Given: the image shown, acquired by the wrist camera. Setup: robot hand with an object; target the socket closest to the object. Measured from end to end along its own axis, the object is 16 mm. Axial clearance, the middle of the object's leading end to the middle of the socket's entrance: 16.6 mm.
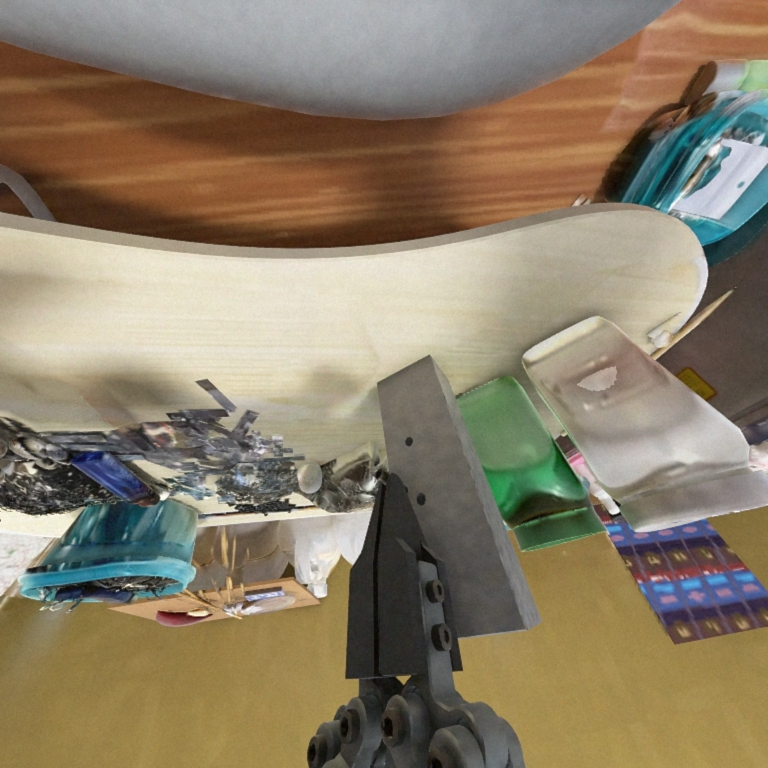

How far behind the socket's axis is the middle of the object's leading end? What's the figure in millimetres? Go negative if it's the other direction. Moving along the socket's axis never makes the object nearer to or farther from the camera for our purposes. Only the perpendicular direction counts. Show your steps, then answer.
Leading end at (404, 491), socket at (421, 499)
Gap along the axis ≈ 16.6 mm
Pushed straight in, it lands at (421, 499)
Its miss has a component of 0.2 px toward the viewer
Scale that way ≈ 1.87 px/mm
Offset = 0.2 / 1.87 = 0.1 mm
Final answer: -0.1
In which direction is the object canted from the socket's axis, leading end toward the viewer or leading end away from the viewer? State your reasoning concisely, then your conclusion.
If it were straight, the object would be seen about 32° from end-on
It's seen about 52° from end-on
Its rear end leans 52 - 32 = 20° away from the viewer, so its leading end points toward the viewer
Final answer: Toward
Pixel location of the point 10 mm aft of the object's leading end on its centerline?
(389, 480)
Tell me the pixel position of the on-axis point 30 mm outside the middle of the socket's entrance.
(388, 483)
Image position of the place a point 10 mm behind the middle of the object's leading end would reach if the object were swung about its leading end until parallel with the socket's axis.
(393, 485)
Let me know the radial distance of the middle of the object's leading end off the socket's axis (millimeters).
0.1 mm
